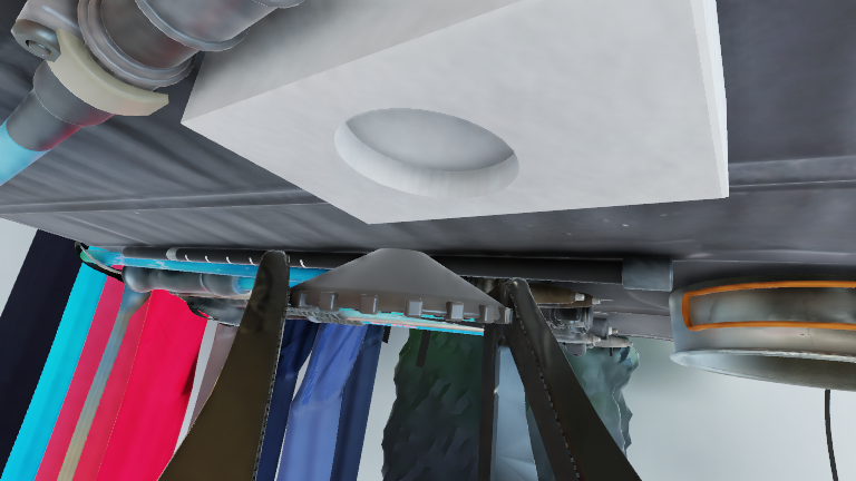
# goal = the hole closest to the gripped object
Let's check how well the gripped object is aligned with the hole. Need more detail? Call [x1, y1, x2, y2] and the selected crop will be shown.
[290, 0, 700, 410]
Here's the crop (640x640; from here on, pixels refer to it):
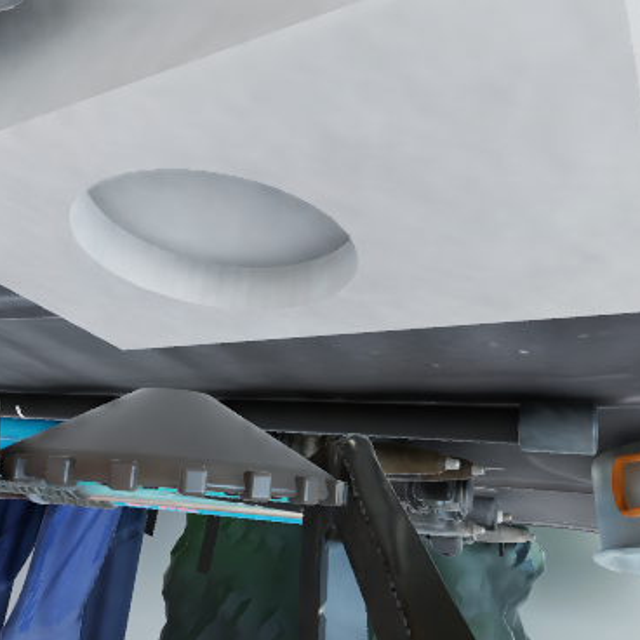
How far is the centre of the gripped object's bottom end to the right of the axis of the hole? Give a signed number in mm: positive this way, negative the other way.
-2.0
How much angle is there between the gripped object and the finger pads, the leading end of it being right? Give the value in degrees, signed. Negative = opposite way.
-0.2
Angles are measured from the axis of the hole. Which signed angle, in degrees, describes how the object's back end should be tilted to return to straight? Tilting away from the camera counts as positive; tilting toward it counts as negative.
-7.2°
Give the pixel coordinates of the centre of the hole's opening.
(212, 252)
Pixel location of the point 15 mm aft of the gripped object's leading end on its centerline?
(165, 491)
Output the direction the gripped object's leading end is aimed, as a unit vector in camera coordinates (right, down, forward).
[0.08, -0.98, 0.16]
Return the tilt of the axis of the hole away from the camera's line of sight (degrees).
64.0°
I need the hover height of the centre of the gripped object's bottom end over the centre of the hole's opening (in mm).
24.7 mm
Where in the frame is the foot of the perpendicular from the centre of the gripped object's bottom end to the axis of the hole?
(186, 395)
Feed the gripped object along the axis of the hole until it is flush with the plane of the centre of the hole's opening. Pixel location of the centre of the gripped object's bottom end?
(200, 249)
